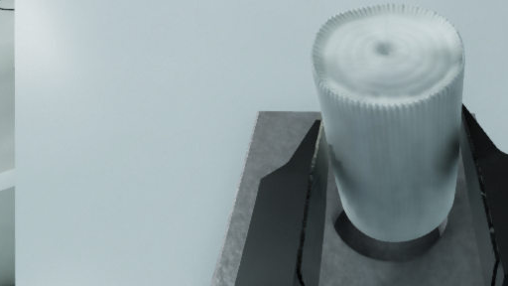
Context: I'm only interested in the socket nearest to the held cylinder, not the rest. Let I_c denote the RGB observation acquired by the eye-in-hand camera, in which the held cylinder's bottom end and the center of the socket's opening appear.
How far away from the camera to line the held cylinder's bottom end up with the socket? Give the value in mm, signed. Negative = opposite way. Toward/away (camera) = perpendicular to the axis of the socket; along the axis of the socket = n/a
-0.5
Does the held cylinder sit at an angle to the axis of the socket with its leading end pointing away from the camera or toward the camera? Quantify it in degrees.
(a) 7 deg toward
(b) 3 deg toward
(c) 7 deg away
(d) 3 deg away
c
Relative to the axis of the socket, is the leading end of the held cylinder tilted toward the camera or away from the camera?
away
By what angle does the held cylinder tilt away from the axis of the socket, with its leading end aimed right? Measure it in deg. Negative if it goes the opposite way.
+6
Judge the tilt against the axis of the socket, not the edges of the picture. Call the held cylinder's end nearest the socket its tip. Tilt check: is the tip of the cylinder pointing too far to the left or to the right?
right
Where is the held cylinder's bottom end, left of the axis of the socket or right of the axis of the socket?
right
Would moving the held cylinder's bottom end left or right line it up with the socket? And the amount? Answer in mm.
2.2 mm left
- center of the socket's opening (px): (389, 205)
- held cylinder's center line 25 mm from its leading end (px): (394, 144)
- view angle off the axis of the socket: 36 deg
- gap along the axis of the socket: 8.0 mm
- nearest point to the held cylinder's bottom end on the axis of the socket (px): (391, 190)
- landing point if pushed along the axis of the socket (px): (396, 204)
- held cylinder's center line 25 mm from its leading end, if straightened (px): (403, 137)
